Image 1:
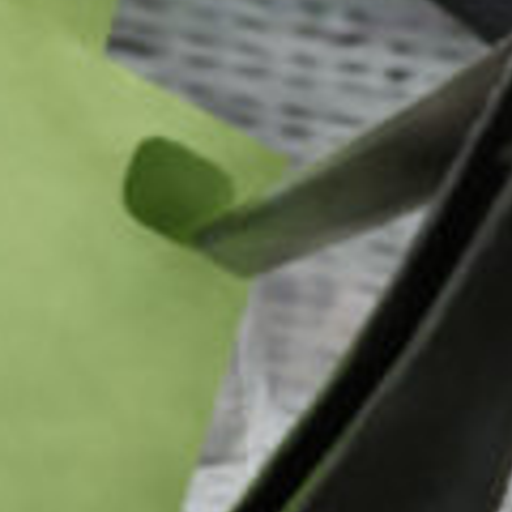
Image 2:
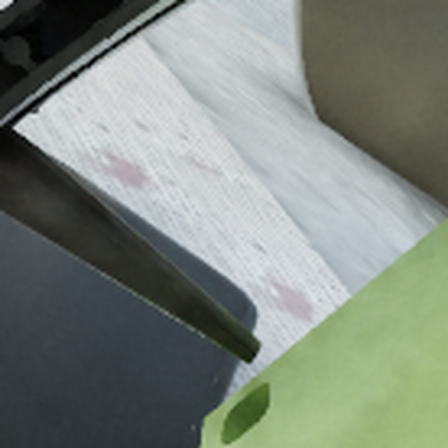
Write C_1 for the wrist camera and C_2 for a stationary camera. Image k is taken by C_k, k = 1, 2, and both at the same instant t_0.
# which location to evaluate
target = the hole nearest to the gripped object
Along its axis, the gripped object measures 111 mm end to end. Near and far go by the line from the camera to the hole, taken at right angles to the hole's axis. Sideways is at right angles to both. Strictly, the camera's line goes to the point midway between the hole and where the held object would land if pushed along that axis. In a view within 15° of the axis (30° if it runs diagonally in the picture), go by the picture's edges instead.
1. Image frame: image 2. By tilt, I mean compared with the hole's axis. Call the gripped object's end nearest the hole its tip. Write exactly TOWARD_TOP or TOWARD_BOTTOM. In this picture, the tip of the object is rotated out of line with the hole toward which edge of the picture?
TOWARD_TOP

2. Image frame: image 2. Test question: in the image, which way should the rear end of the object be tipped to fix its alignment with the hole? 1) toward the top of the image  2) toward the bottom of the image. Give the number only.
1

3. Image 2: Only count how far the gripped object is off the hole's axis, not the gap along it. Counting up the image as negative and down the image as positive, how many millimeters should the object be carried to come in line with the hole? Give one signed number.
+5.3 mm

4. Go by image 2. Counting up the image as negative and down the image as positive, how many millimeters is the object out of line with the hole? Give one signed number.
-5.3 mm

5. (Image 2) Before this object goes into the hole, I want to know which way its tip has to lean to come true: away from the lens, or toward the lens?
Away from the lens

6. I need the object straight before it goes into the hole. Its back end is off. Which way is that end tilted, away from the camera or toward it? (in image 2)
Away from the camera.
